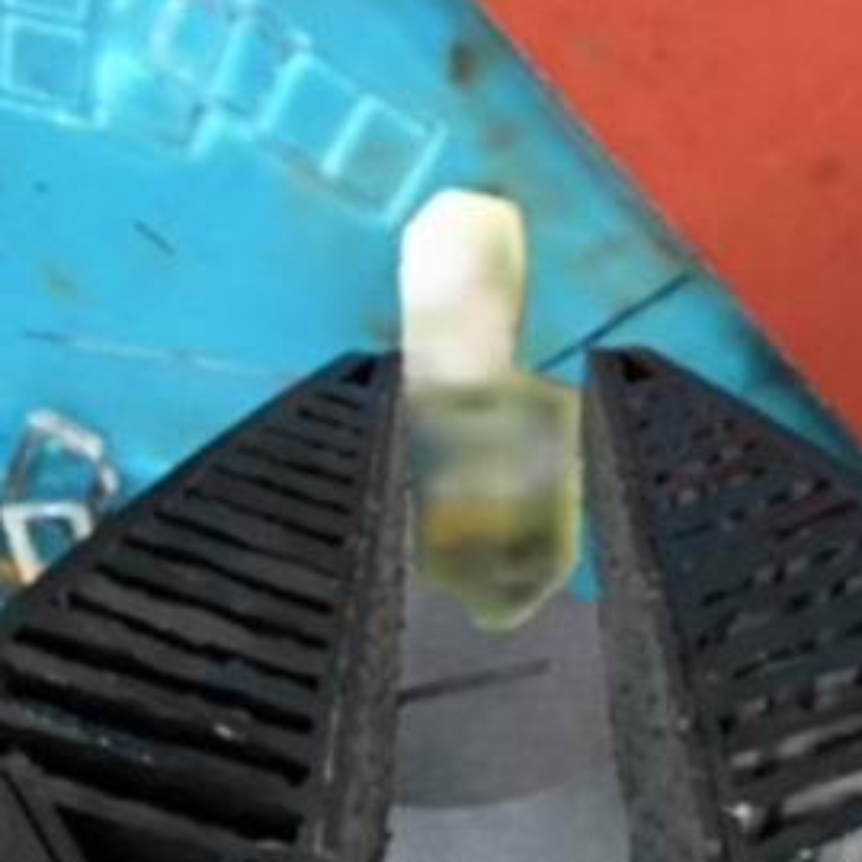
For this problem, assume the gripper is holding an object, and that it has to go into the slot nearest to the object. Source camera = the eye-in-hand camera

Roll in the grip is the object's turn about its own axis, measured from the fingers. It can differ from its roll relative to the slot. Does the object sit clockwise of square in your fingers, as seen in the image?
No

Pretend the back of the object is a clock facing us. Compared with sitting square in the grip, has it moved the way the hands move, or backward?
It has moved backward, 3.0°.

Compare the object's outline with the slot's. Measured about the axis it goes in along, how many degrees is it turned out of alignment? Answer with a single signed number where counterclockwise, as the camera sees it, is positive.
-7.8 degrees

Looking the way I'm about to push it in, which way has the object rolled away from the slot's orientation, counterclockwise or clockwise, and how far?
Clockwise, 7.8°.

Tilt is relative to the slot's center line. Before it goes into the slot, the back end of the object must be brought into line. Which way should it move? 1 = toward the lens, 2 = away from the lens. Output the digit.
2

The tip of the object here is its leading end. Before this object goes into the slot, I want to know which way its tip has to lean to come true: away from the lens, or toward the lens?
Toward the lens

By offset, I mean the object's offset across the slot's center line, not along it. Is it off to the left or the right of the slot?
right

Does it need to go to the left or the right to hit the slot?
left
